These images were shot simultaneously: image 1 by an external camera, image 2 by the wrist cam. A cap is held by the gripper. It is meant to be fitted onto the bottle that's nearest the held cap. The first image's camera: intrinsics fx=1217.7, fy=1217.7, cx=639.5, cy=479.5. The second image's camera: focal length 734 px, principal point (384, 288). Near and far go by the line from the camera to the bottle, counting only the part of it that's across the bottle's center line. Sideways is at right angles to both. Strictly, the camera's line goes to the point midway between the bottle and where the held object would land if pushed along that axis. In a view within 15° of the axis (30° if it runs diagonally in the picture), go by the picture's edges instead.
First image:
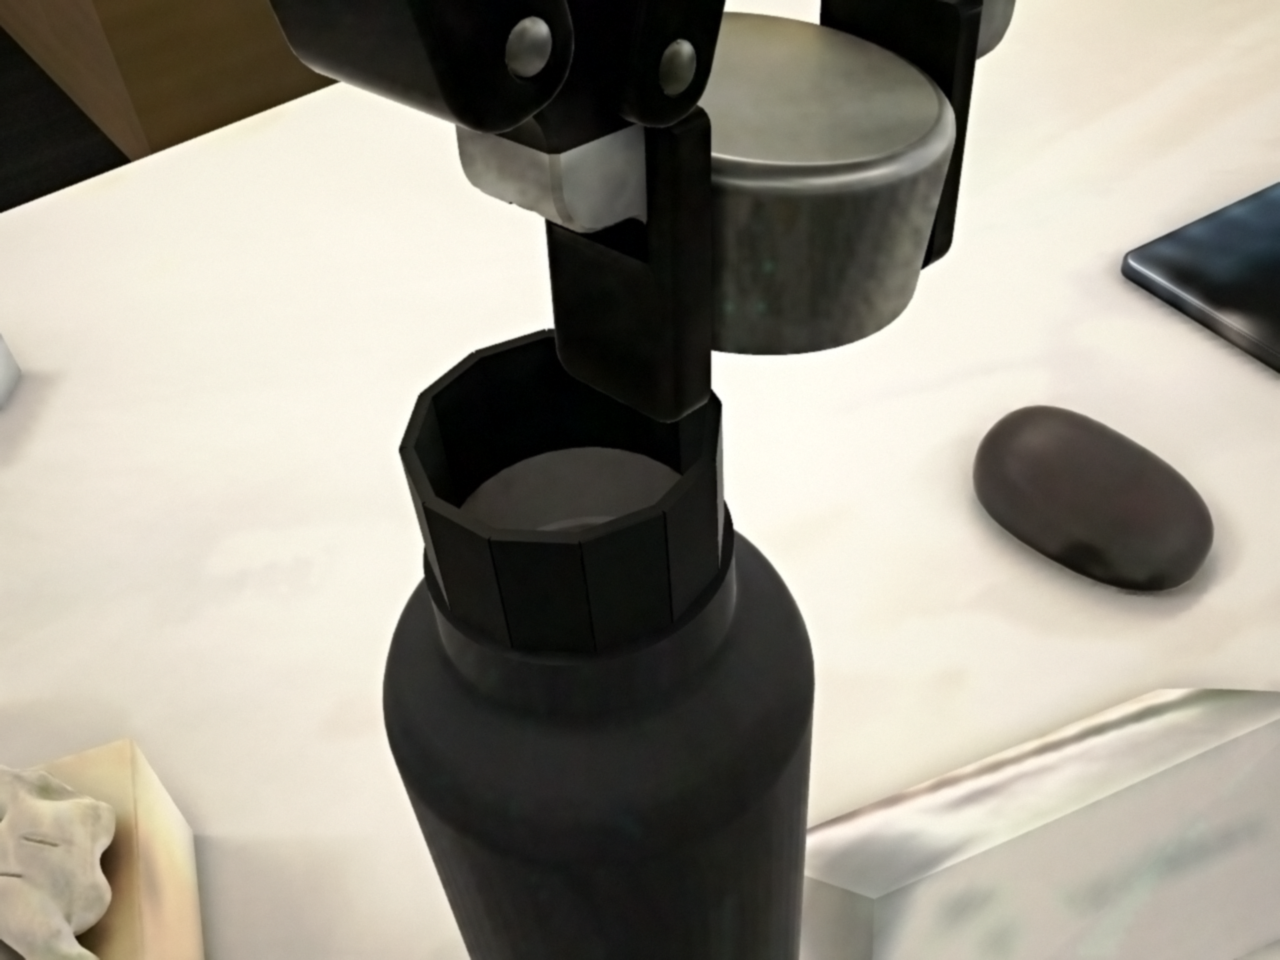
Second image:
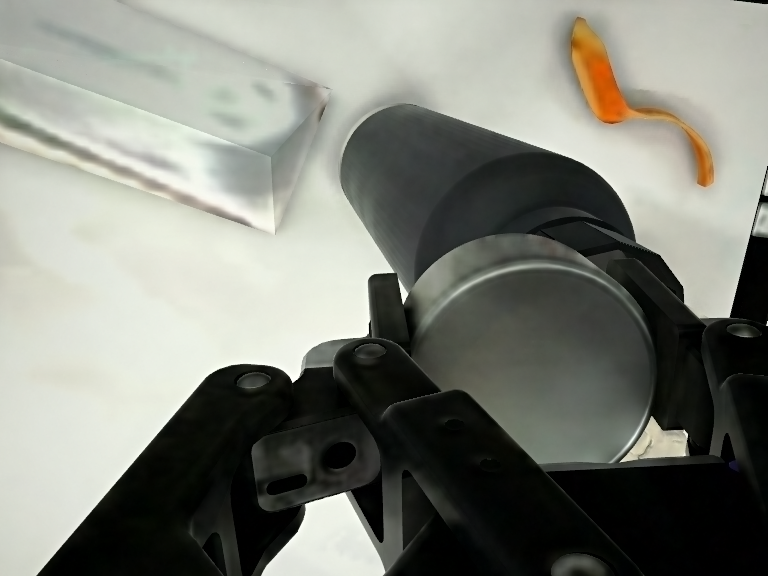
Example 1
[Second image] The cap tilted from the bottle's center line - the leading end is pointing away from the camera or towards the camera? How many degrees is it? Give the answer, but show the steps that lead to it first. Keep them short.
If it were straight, the cap would be seen about 30° from end-on
It's seen about 22° from end-on
Its back end leans 30 - 22 = 8° towards the camera, so its leading end points away from the camera
Answer: Away, 8°
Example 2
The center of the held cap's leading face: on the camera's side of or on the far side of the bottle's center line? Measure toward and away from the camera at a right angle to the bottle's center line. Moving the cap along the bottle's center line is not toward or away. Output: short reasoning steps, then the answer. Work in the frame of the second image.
The second image: leading end at (508, 344), bottle at (604, 328)
The first image: leading end at (733, 250), bottle at (561, 424)
Let g be the gap along the axis, d the offset away from the second image's camera, and s the offset downward in the second image
s ≈ 17.8 mm
In the second image it looks -13.3 mm out along the axis: 0.56 g + 0.83 d - 0.07 s = -13.3
In the first image it looks 20.0 mm out along the axis: 0.75 g + 0.1 d + 0.66 s = 20.0
Solving: g = 14.2 mm, d = -24.1 mm
Answer: Camera's side
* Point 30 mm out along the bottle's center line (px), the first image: (532, 237)
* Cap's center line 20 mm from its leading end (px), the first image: (754, 110)
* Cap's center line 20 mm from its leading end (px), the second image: (526, 379)
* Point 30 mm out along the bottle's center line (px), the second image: (670, 380)
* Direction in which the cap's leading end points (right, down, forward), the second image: [-0.02, -0.26, 0.97]
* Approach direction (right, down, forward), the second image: [-0.17, -0.31, 0.94]
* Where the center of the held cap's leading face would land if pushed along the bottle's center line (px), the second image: (488, 321)
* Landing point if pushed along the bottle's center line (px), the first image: (734, 333)
